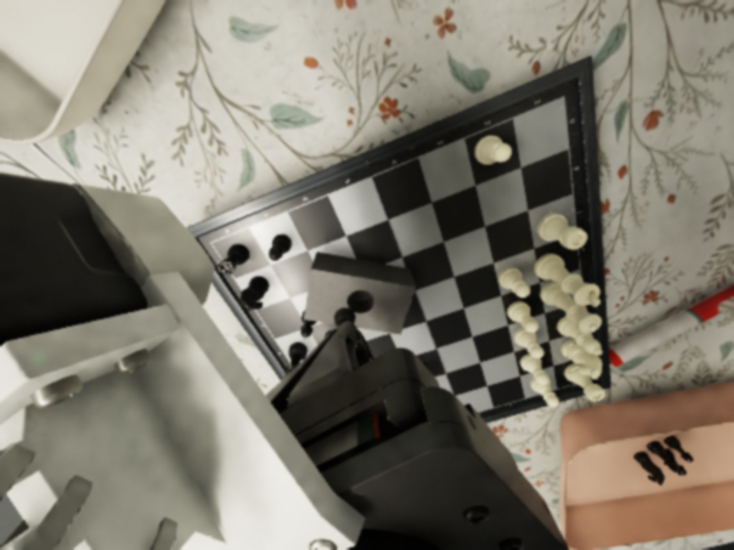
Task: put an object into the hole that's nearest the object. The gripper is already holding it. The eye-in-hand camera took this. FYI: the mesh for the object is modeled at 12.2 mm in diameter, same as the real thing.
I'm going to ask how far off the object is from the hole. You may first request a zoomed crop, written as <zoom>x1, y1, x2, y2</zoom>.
<zoom>290, 240, 440, 390</zoom>
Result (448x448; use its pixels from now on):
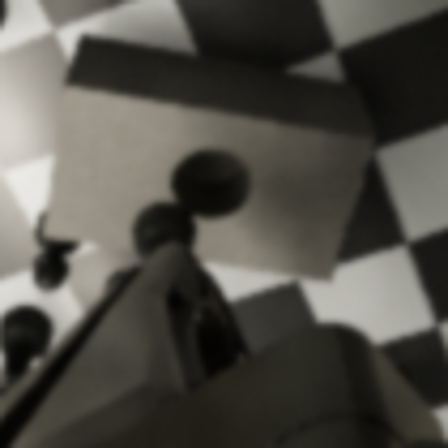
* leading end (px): [165, 227]
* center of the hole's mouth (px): [211, 184]
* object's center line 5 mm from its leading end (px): [163, 242]
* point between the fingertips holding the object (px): [167, 280]
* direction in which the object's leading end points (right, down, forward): [-0.02, -0.43, 0.90]
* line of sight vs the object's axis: 33 degrees
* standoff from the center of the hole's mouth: 12.3 mm
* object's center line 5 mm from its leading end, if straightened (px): [164, 242]
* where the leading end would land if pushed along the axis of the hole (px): [167, 193]
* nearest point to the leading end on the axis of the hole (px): [211, 218]
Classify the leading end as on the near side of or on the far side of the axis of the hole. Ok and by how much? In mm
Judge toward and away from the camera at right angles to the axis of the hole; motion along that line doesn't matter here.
far side, 2.4 mm
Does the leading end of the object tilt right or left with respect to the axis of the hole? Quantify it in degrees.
Unclear from this view: probably between 18 degrees left and 14 degrees right. A closer look or another angle would help.
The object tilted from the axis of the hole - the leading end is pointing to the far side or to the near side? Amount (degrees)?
Unclear from this view: somewhere between 20 degrees to the near side and 12 degrees to the far side. I'd look again from closer, or from another side.
